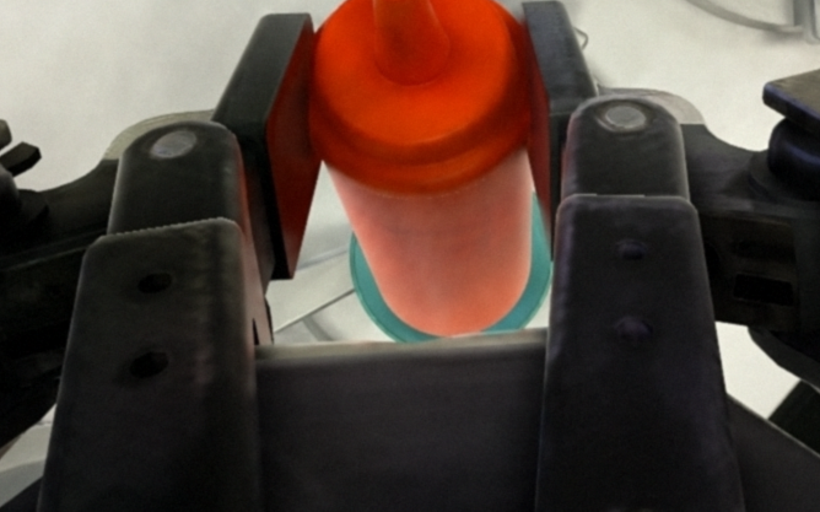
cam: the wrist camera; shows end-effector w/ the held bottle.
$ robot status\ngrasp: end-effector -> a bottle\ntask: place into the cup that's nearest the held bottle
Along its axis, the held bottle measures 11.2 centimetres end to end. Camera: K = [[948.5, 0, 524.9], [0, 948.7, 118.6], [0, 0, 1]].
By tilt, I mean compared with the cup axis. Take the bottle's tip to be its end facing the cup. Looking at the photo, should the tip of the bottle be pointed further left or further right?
It should be pointed further left.
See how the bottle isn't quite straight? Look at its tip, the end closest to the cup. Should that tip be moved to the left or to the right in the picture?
Left
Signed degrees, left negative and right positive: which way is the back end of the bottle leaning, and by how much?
-4°
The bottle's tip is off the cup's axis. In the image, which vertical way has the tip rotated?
Down
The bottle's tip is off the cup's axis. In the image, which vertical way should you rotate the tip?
Up
